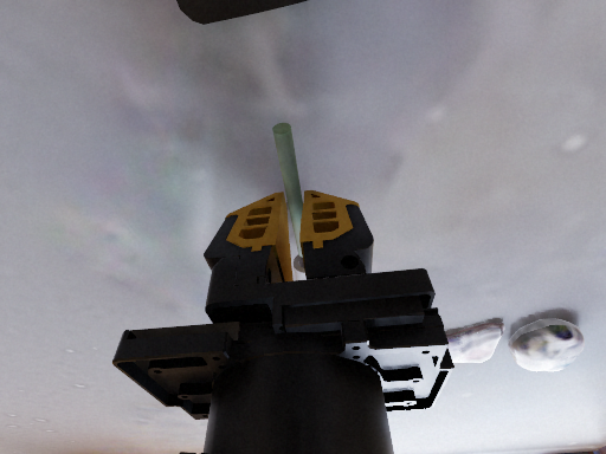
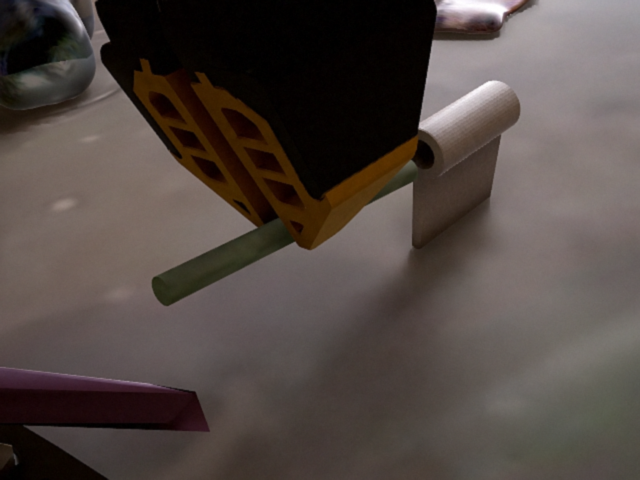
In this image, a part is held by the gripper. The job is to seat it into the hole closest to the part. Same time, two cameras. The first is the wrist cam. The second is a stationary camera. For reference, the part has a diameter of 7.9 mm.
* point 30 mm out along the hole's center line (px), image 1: (301, 231)
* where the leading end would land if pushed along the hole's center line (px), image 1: (305, 259)
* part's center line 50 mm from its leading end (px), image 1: (295, 201)
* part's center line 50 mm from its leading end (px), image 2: (296, 225)
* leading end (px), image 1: (304, 252)
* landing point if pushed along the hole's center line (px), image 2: (423, 160)
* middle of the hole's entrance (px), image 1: (306, 261)

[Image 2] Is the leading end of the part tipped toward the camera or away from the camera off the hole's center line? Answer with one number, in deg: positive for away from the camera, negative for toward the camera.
3.9

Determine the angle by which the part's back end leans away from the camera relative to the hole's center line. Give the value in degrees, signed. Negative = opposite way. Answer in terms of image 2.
-3.9
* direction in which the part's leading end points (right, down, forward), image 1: [0.10, 0.60, 0.79]

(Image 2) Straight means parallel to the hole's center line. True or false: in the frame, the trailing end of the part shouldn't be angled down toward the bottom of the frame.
False

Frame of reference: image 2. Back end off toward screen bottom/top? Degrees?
Toward screen top, 4.9°
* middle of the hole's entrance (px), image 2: (421, 154)
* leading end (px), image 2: (408, 170)
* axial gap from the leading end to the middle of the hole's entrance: 7.9 mm
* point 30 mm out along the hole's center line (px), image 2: (360, 194)
